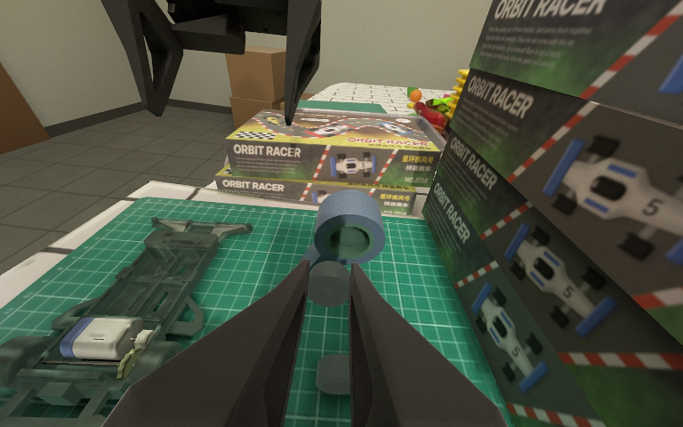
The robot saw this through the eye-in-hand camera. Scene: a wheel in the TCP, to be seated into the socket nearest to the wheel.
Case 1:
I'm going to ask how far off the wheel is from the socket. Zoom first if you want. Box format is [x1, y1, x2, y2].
[250, 200, 380, 330]
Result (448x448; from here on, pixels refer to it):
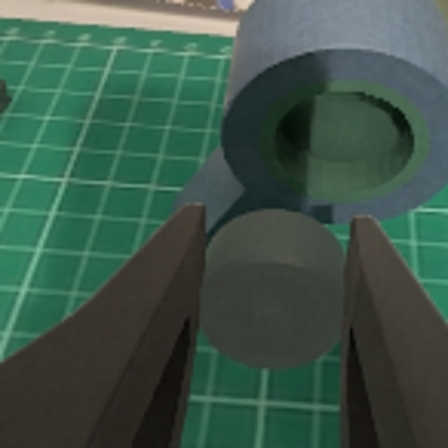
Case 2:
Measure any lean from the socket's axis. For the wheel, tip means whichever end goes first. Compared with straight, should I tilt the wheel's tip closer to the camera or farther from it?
Closer to the camera.
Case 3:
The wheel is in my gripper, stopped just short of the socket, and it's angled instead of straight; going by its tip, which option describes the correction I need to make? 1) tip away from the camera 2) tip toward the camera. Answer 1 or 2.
2
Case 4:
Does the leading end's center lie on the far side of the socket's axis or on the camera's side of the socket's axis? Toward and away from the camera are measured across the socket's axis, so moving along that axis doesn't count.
far side
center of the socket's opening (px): [343, 144]
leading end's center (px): [276, 263]
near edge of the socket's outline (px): [346, 91]
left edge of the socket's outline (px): [273, 142]
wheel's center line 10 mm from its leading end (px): [272, 312]
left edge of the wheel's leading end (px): [205, 261]
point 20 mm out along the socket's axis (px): [345, 237]
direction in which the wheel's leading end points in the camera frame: [0.01, -0.44, 0.90]
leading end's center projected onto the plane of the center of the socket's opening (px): [283, 151]
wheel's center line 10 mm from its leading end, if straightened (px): [272, 322]
